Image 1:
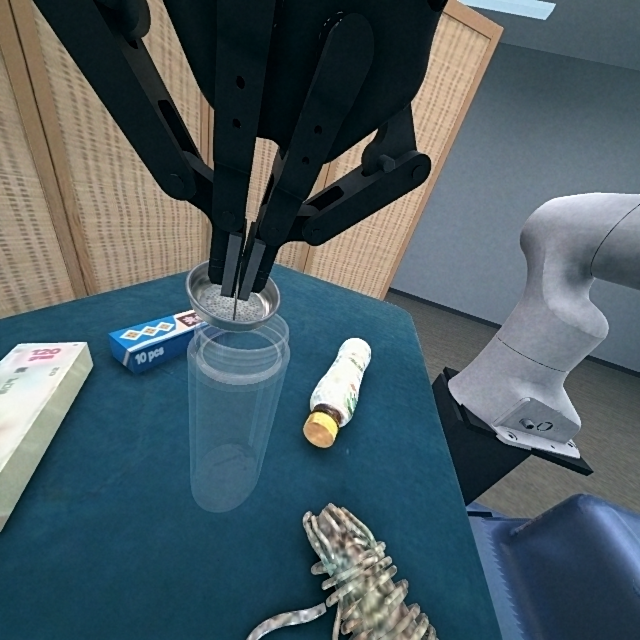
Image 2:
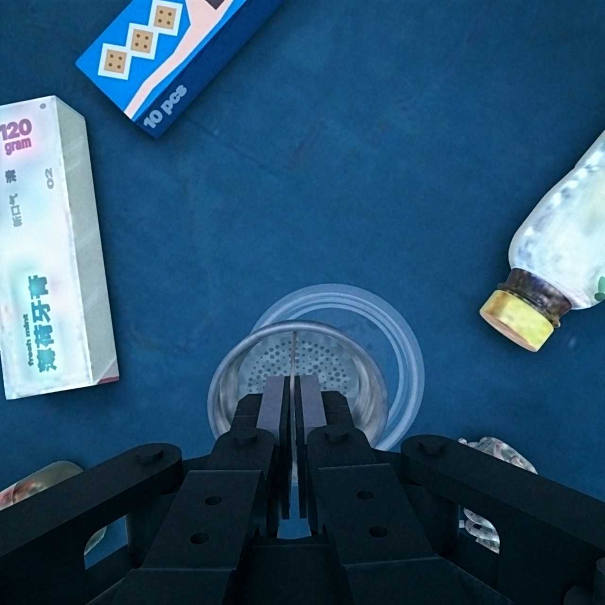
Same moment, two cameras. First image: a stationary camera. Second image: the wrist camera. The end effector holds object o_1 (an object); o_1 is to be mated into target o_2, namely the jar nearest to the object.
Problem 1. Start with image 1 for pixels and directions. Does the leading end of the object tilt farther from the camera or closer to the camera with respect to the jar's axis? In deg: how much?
20° farther

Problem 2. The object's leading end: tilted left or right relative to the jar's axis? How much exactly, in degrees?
7° left
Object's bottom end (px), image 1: [233, 305]
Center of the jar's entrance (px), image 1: [246, 323]
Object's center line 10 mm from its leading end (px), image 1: [236, 294]
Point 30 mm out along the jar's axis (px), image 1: [251, 281]
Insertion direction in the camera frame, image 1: [-0.26, 0.85, 0.46]
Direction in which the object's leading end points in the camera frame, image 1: [-0.44, 0.61, 0.66]
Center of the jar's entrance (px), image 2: [328, 381]
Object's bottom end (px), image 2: [298, 385]
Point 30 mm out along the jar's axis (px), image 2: [322, 393]
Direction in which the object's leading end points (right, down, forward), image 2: [-0.02, -0.31, 0.95]
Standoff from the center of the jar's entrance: 12.6 mm
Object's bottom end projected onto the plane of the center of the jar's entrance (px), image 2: [301, 381]
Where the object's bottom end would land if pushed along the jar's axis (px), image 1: [231, 322]

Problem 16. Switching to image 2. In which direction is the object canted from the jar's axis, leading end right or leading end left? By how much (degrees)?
6° left

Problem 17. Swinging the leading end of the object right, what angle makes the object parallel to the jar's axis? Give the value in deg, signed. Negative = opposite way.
6

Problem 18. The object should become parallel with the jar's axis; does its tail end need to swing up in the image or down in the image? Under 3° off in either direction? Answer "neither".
Up
